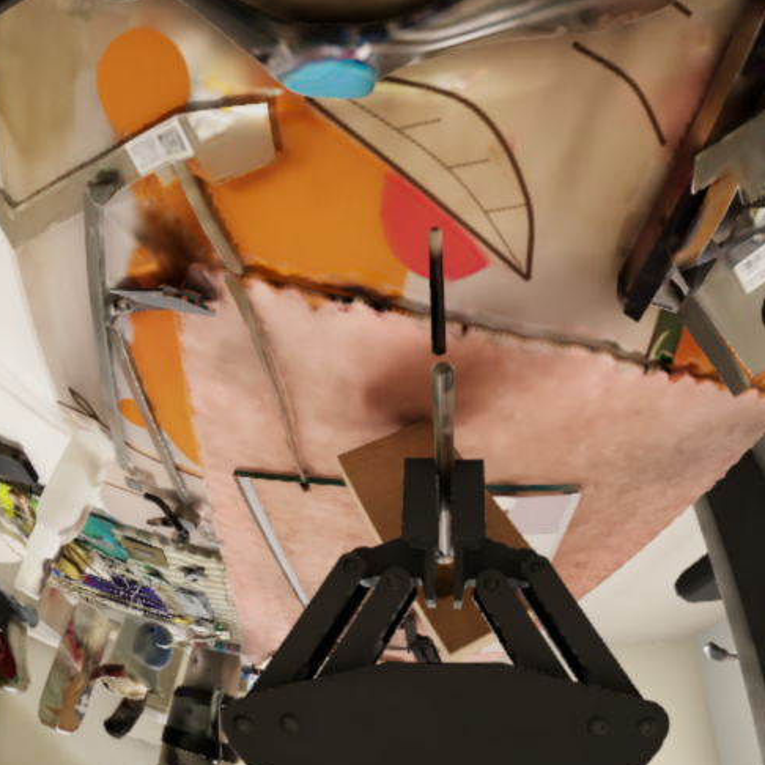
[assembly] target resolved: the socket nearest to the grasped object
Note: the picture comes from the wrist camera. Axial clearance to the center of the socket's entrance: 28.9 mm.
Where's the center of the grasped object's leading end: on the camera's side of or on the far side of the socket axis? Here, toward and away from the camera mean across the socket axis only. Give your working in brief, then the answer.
Leading end at (445, 552), socket at (440, 581)
Gap along the axis ≈ 28.9 mm
Pushed straight in, it lands at (446, 587)
Its miss has a component of 6.5 px towards the camera
Scale that way ≈ 2.51 px/mm
Offset = 6.5 / 2.51 = 2.6 mm
=> Camera's side
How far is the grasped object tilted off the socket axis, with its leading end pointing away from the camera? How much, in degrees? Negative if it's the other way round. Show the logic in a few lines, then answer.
If it were straight, the grasped object would be seen about 26° from end-on
It's seen about 28° from end-on
Its rear end leans 28 - 26 = 2° away from the camera, so its leading end points towards the camera
=> -2
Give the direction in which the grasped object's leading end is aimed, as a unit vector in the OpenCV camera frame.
[-0.01, 0.81, 0.59]
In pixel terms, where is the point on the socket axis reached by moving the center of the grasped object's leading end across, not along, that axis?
(437, 545)
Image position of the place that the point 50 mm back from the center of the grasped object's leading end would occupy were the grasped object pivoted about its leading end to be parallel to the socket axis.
(441, 456)
